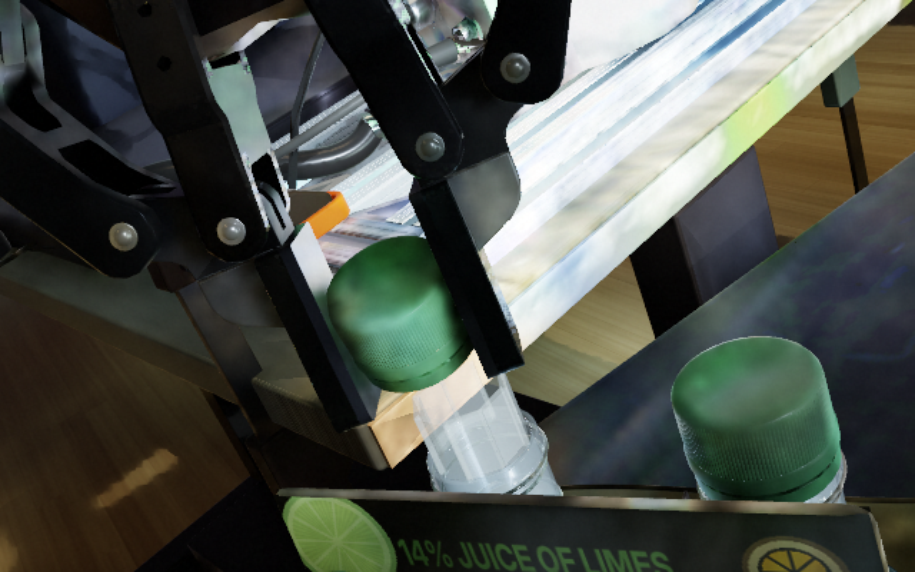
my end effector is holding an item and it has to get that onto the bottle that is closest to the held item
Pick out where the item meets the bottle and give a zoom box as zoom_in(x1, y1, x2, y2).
zoom_in(330, 230, 580, 480)
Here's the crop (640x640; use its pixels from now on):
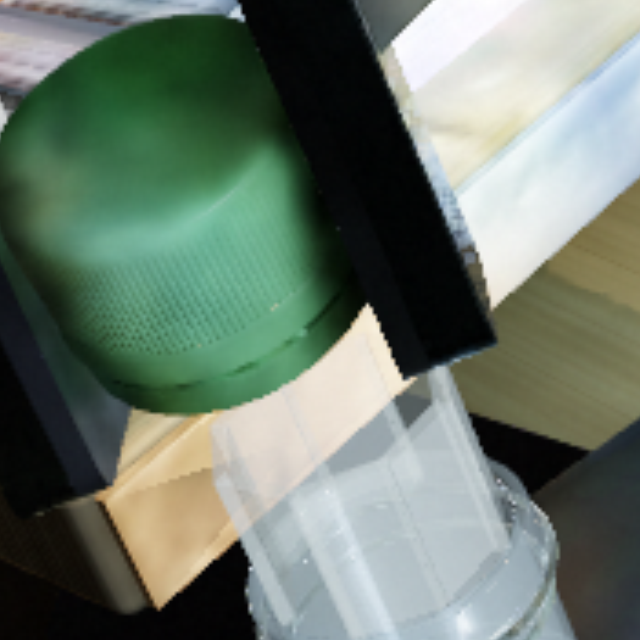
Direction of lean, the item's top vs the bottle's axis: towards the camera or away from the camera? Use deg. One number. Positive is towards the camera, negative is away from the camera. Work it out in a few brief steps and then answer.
If it were straight, the item would be seen about 61° from end-on
It's seen about 48° from end-on
Its top leans 61 - 48 = 13° towards the camera, so its leading end points away from the camera
=> 13
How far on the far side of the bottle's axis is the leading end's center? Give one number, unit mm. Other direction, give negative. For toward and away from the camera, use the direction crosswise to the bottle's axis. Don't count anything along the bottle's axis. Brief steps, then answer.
Leading end at [230, 290], bottle at [327, 413]
Gap along the axis ≈ 10.3 mm
Pushed straight on, it lands at [276, 393]
Its miss has a component of 38.8 px away from the camera
Scale that way ≈ 6.76 px/mm
Offset = 38.8 / 6.76 = 5.7 mm
=> 5.7
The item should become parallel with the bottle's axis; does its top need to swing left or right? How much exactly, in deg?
right, 5 deg
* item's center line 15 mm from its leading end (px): [154, 159]
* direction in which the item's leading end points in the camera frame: [0.35, 0.68, 0.64]
